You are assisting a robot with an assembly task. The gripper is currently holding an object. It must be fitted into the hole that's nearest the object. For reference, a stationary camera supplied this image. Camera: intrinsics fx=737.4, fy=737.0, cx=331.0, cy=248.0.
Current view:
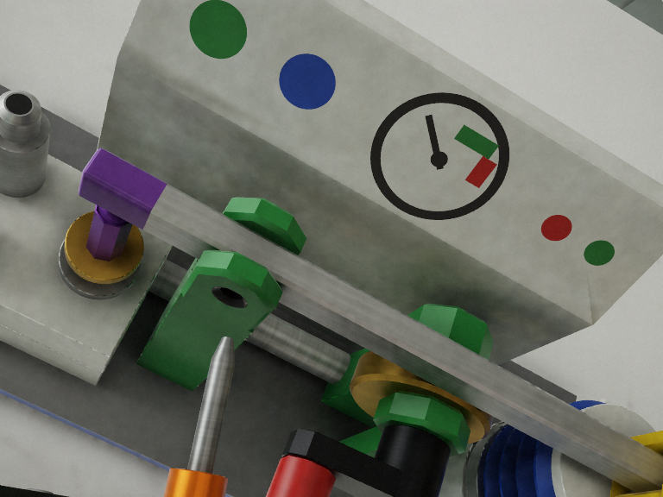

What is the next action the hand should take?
Swing the object's tail end 13° left and 7° towards the camera, pivoting on its leading end. Shift the object 4.3 mm left and 8.5 mm away from the camera. Then guide it straight in.
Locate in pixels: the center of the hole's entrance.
(229, 297)
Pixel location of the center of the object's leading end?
(228, 338)
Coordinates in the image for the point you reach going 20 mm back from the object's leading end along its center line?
(211, 417)
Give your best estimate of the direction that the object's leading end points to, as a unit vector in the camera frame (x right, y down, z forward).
[0.15, -0.92, 0.37]
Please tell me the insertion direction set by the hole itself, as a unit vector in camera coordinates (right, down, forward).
[0.34, -0.80, 0.50]
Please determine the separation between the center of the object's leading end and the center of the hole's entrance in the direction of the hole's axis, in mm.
13.9
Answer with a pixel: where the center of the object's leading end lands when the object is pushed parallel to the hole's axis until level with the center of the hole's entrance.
(249, 292)
